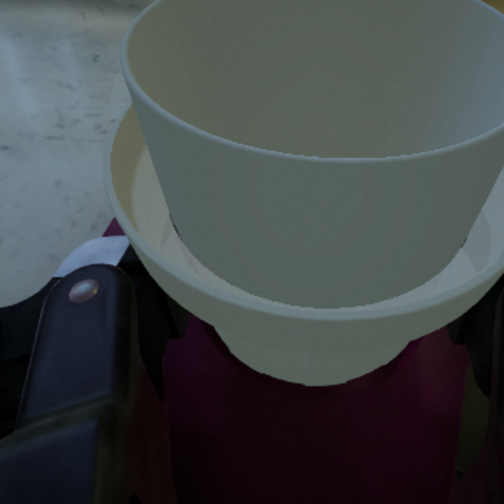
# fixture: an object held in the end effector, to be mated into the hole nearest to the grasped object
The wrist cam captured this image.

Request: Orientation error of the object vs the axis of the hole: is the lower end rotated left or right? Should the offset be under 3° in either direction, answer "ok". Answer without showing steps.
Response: right

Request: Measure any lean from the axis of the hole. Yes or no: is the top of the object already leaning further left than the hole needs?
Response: yes

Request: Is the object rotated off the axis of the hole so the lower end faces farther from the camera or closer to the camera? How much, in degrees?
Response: 1° farther

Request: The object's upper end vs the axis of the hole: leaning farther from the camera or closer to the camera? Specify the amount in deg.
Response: 1° closer

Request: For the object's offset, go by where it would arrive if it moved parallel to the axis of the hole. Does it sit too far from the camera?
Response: No.

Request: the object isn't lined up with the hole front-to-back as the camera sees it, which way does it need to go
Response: back, away from the camera

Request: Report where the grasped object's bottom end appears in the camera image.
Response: [313, 269]

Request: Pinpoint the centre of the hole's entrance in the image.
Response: [315, 265]

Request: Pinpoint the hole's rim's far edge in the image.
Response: [334, 184]

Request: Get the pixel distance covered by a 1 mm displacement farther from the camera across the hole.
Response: 3.0

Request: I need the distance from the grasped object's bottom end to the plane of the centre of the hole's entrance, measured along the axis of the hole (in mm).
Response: 4.7

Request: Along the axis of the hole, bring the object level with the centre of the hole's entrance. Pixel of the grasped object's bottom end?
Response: [311, 278]
